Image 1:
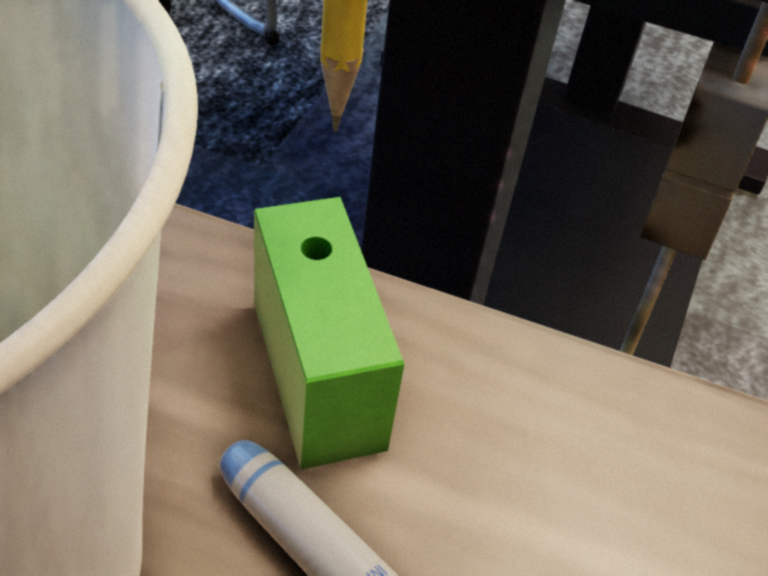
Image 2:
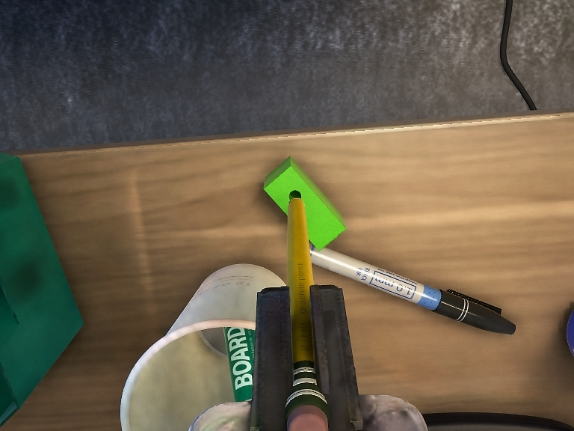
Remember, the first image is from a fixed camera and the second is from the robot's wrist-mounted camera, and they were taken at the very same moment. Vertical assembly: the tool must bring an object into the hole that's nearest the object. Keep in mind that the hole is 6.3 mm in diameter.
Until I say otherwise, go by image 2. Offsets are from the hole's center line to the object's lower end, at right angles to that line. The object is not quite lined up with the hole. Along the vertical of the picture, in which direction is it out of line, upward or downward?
Upward
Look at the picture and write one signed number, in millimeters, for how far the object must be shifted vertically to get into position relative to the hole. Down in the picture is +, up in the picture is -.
+5.4 mm
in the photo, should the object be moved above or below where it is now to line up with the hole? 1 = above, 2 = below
2
